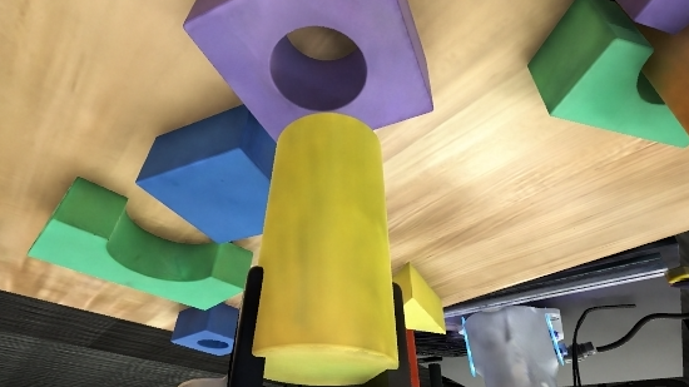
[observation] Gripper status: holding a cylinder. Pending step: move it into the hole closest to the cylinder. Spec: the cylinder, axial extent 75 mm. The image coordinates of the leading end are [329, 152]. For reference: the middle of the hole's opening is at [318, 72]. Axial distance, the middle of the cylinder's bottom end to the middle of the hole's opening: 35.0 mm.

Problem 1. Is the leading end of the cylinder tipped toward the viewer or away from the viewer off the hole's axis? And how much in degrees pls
0.3° away
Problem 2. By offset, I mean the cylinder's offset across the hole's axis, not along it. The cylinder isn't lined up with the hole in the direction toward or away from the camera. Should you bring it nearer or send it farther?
Nearer
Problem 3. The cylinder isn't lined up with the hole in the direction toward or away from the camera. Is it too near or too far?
Too far
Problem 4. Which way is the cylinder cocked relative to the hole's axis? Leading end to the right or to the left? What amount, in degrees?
1.8° left
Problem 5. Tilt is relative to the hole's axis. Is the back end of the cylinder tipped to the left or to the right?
right
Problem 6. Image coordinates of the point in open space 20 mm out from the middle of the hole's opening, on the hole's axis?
[314, 104]
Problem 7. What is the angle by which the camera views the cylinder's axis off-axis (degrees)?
45.8
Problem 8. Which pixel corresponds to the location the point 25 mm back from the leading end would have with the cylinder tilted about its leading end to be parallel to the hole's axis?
[324, 207]
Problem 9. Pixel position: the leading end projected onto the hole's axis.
[310, 132]
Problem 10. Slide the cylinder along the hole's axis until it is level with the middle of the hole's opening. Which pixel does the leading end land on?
[334, 92]
